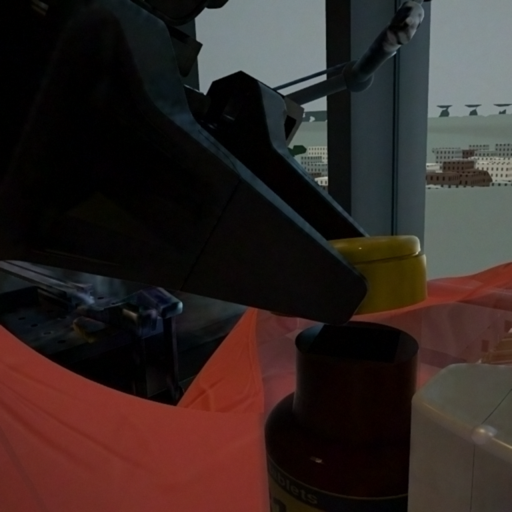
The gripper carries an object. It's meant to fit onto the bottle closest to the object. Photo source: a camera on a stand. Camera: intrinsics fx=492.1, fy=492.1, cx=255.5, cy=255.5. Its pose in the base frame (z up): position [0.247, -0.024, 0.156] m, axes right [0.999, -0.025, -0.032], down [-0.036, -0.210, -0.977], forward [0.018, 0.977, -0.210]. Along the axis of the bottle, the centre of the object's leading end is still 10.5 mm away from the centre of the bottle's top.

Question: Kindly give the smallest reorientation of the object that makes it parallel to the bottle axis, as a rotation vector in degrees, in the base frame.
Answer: [10, 5, 0]

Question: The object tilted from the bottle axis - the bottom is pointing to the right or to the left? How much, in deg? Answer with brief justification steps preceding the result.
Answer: Bottom at [345, 302]
10 mm back along its center line: [341, 263]
If it were straight, that would be at [346, 263]
The difference has a component of 4.7 px to the left
At about 4.03 px/mm, that's 4.7 / 4.03 = 1.2 mm
Its back end leans asin(1.2 / 10) = 7° that way, so its bottom points to the right
Answer: 7° right

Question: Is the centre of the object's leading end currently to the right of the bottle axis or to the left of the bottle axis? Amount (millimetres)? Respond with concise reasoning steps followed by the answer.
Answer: Bottom at [345, 302], bottle at [355, 341]
Gap along the axis ≈ 10.5 mm
Pushed straight on, it lands at [345, 340]
Its miss has a component of 9.9 px to the left
Scale that way ≈ 3.94 px/mm
Offset = 9.9 / 3.94 = 2.5 mm
Answer: 2.5 mm left

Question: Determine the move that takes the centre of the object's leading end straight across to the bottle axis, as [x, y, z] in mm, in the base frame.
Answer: [2.4, -0.6, 0.0]

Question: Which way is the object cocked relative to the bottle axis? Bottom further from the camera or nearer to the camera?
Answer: nearer

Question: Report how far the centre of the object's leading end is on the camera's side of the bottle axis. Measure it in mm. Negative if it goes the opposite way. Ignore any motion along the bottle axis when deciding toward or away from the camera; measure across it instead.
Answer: -0.1
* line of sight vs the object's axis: 81°
